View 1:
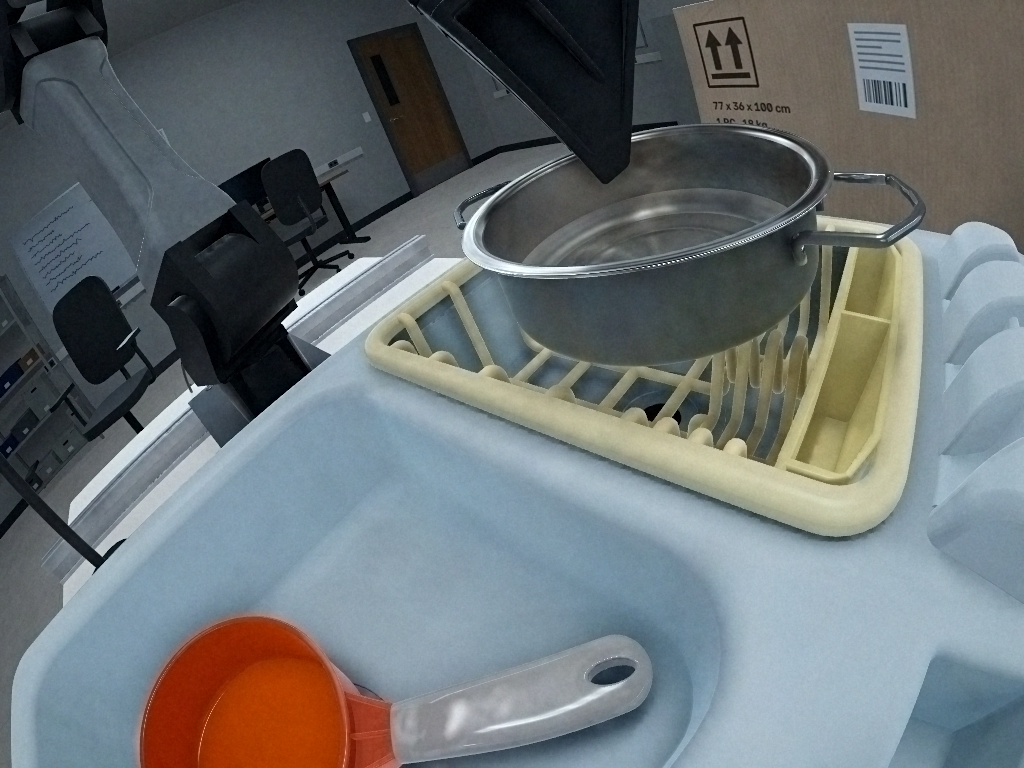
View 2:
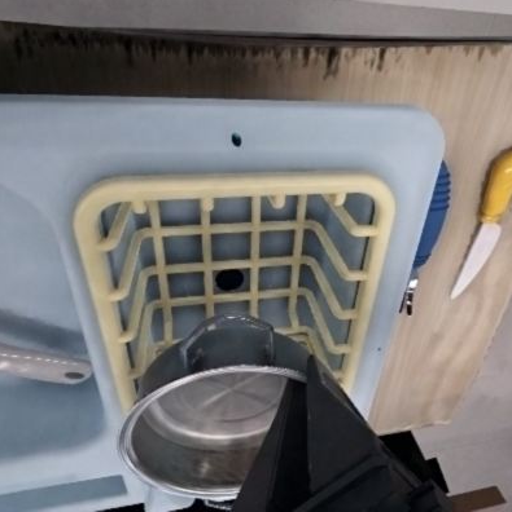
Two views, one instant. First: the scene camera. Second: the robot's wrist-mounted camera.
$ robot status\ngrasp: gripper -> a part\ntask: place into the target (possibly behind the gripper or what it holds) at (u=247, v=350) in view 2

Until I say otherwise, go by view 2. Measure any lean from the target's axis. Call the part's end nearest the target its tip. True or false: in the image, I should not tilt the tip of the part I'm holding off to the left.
False

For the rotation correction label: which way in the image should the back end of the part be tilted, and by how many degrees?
Right, 4°

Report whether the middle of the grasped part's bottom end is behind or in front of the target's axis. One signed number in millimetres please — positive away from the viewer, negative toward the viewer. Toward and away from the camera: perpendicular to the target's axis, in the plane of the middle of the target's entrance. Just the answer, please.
15.9

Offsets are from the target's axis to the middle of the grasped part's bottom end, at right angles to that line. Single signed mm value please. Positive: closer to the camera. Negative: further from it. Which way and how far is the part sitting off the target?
-15.9

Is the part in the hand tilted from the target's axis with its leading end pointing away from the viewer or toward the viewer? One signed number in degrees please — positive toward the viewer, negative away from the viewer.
0

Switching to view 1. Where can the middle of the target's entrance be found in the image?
x=633, y=276

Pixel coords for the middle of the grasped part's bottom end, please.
x=662, y=270

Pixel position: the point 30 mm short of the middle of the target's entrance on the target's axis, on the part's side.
x=612, y=191

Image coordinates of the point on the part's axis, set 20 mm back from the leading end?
x=648, y=208

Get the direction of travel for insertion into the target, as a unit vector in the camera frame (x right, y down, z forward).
[0.32, 0.76, 0.57]

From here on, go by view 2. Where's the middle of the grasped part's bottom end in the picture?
x=233, y=386

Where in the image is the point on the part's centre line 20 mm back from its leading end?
x=234, y=421

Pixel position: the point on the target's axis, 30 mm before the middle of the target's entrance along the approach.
x=256, y=399

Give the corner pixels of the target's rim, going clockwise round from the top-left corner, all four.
x=86, y=200, x=389, y=190, x=335, y=431, x=146, y=463

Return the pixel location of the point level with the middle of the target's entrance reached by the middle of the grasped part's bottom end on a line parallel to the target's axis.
x=231, y=374

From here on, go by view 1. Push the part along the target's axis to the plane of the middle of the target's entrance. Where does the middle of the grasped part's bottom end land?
x=666, y=294

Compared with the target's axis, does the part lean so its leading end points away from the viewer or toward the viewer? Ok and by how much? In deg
3 deg away

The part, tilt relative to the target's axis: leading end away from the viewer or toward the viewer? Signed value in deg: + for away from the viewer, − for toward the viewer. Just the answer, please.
3
